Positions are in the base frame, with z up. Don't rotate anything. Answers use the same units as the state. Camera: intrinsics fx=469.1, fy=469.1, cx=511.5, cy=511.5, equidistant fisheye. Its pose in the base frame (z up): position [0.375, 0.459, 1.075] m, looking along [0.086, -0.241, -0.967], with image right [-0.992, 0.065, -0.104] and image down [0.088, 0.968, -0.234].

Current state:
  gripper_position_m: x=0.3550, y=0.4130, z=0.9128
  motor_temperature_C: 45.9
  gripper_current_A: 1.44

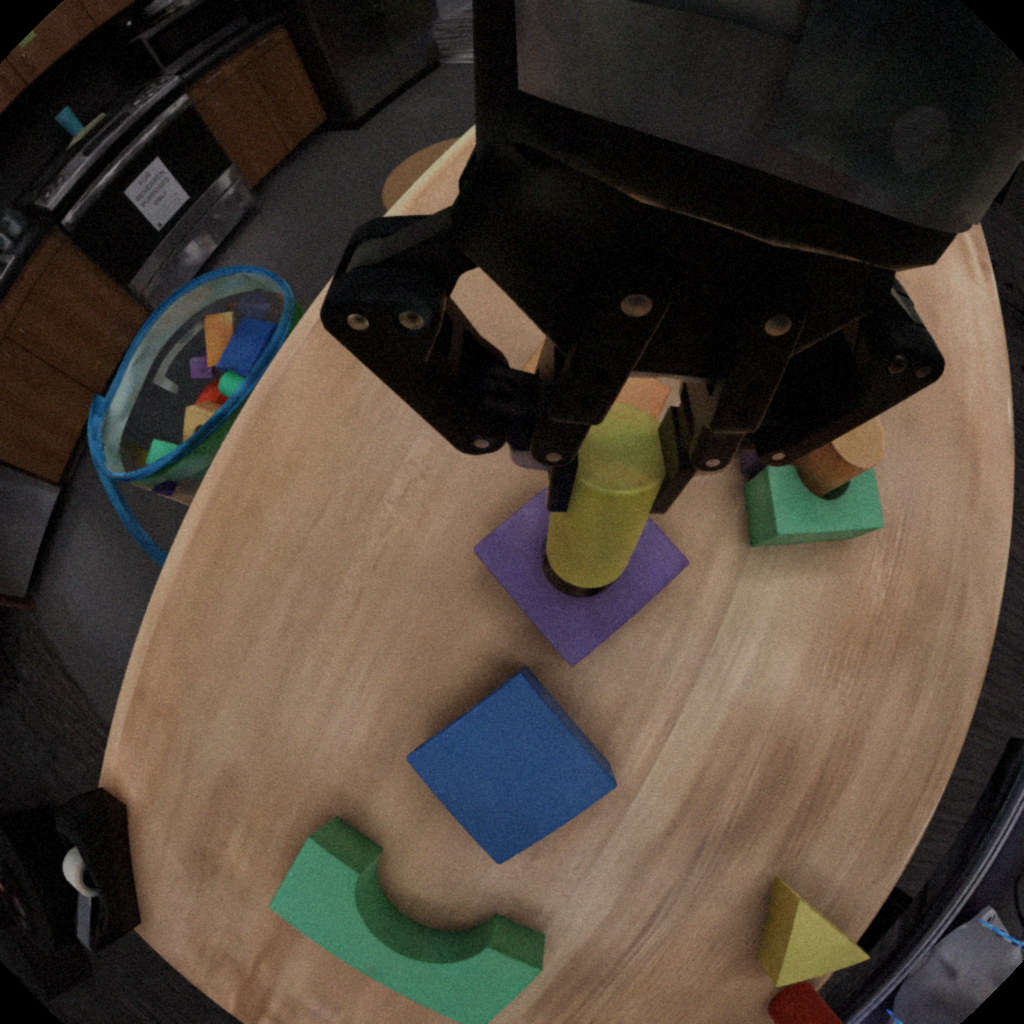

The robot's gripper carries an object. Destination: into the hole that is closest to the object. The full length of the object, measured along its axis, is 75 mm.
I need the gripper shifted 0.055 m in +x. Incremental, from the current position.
x=0.0550, y=0.0000, z=0.0000
